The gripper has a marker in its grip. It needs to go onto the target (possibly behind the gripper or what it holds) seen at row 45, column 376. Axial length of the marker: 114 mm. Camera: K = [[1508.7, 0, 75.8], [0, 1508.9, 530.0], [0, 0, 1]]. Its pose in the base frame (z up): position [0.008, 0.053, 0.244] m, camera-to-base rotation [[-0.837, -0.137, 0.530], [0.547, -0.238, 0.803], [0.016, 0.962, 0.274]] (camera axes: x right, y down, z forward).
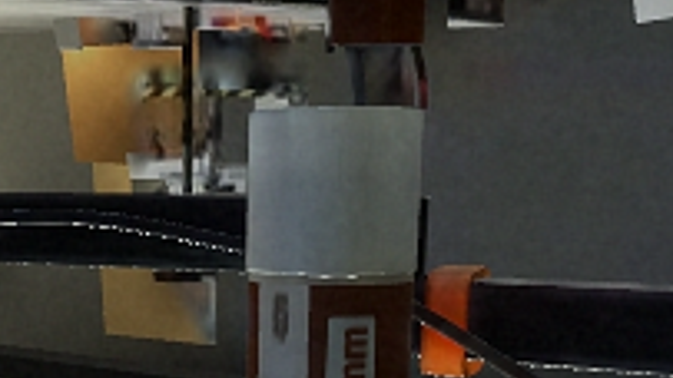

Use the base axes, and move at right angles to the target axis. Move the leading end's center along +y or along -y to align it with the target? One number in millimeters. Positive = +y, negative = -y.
-2.8

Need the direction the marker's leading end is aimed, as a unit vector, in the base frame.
[0.02, 0.05, -1.00]

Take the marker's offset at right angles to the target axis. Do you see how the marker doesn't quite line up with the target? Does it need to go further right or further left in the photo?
It needs to go further right.

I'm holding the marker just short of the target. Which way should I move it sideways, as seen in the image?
Right.

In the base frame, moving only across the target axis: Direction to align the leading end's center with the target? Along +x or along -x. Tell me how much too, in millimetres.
-x, 5.5 mm

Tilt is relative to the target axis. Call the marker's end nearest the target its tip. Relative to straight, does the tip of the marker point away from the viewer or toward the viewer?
away

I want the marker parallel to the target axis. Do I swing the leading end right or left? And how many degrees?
0 deg

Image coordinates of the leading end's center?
(335, 109)

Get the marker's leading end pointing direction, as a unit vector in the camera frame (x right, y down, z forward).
[-0.01, -0.97, -0.23]

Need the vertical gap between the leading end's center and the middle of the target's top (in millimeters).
6.2 mm

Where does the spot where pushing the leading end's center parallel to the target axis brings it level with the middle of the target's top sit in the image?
(337, 47)

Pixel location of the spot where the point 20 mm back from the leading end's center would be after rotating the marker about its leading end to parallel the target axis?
(329, 303)

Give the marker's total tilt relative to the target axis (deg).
3 deg

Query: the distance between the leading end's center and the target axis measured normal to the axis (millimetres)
6.1 mm
